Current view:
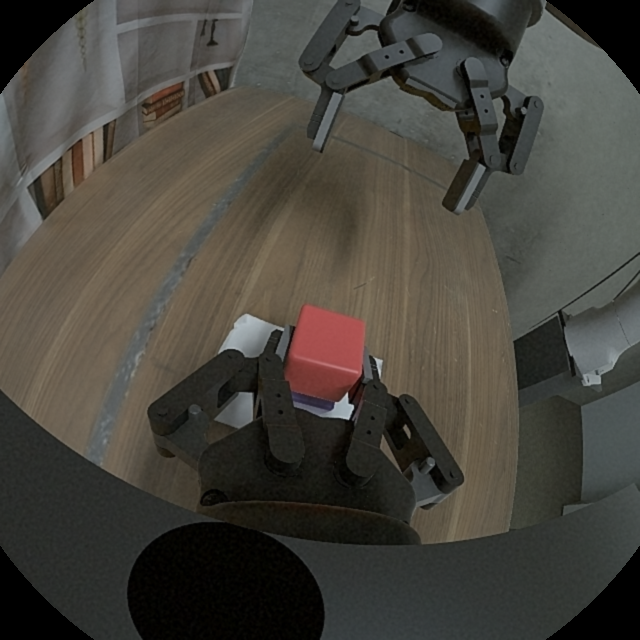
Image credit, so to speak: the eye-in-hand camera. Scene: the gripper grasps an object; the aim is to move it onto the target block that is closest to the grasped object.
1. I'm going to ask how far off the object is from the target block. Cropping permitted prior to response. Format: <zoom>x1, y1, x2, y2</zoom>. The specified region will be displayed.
<zoom>240, 310, 360, 430</zoom>
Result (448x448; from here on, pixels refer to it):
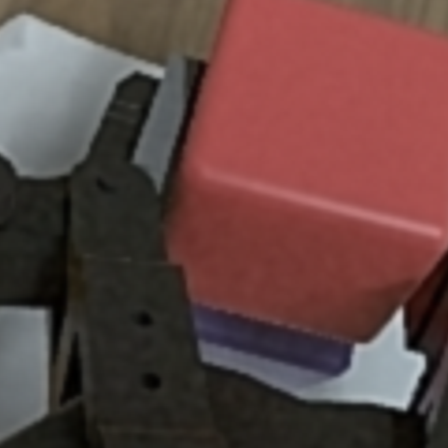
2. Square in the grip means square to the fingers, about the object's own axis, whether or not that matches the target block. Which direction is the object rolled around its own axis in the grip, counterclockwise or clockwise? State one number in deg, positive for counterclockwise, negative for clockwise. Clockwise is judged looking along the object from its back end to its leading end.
0
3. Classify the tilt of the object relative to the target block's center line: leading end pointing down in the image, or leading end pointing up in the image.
Down
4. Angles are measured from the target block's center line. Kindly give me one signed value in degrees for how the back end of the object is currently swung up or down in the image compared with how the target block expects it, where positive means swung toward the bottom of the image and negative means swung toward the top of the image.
-12°
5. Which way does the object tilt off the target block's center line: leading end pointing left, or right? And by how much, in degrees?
Right, 2°
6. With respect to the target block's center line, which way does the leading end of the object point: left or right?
Right
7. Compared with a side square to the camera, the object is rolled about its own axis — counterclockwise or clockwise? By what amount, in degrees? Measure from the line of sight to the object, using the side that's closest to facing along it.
Counterclockwise, 12°
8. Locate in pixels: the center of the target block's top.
(275, 252)
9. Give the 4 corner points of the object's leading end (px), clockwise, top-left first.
(197, 111), (394, 166), (370, 350), (147, 293)
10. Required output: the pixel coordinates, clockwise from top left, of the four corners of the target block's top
(203, 132), (385, 189), (349, 373), (152, 318)
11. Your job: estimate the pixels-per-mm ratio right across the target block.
4.9
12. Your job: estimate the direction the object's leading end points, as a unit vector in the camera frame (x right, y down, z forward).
[-0.24, 0.62, 0.74]
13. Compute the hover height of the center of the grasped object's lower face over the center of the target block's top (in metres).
0.0145 m
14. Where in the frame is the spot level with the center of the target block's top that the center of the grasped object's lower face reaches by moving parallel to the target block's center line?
(260, 246)
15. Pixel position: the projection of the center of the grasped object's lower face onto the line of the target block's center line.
(294, 232)
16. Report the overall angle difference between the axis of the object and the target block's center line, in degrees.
12°
